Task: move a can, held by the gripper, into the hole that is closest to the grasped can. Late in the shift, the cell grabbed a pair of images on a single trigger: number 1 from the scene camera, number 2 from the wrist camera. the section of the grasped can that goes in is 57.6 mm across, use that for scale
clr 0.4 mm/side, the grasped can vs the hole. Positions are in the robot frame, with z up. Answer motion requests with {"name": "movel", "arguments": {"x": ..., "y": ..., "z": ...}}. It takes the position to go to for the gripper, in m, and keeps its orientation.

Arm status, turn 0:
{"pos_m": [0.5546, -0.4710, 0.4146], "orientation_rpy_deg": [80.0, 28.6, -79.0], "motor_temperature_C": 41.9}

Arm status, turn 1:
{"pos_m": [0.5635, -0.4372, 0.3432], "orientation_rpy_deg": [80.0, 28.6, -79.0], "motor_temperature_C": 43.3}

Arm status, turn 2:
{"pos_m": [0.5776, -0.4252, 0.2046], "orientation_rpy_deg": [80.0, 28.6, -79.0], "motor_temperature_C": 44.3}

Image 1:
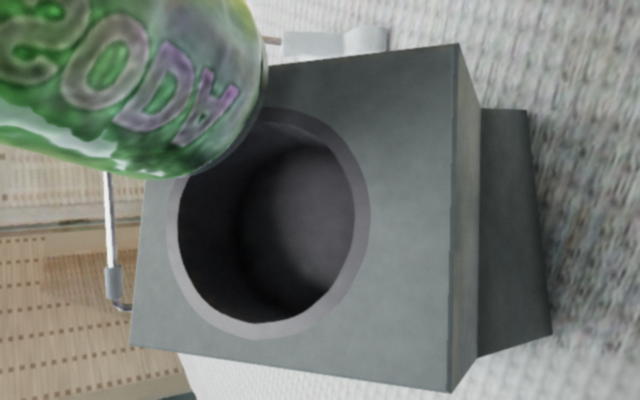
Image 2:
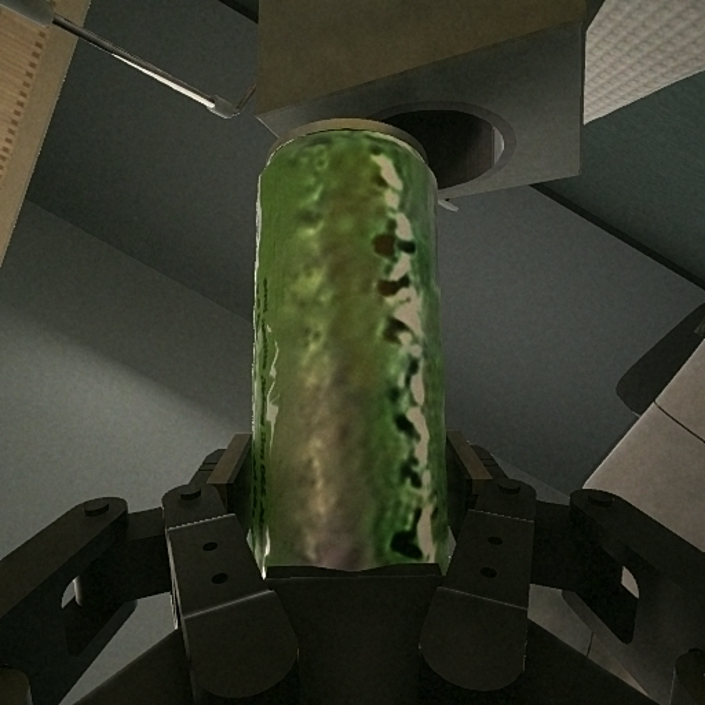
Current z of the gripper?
0.2046 m
